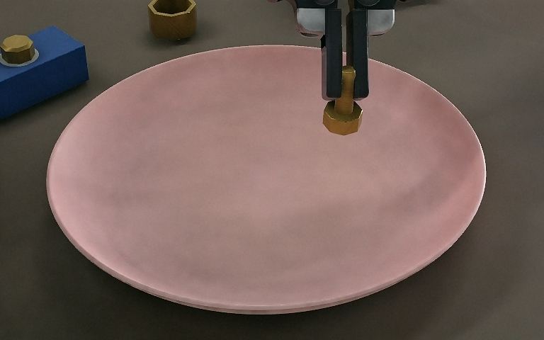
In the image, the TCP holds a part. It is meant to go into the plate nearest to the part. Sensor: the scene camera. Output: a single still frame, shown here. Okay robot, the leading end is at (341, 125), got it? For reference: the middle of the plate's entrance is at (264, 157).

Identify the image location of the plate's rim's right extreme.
(477, 158)

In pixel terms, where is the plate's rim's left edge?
(53, 156)

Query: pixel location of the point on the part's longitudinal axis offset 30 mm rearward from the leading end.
(347, 70)

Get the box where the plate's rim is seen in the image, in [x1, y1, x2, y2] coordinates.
[50, 49, 478, 303]

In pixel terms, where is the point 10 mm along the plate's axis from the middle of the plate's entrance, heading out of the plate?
(263, 139)

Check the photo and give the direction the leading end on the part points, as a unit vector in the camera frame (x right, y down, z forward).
[-0.05, 0.76, 0.65]

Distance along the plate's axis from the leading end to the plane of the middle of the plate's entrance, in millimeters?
18.2 mm

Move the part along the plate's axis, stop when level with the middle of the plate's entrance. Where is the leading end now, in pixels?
(340, 159)

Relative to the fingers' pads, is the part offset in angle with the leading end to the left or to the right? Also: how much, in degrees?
0°

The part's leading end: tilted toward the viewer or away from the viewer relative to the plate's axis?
Away

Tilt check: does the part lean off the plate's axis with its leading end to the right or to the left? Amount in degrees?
Left, 3°

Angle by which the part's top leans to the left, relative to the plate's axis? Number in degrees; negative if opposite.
-3
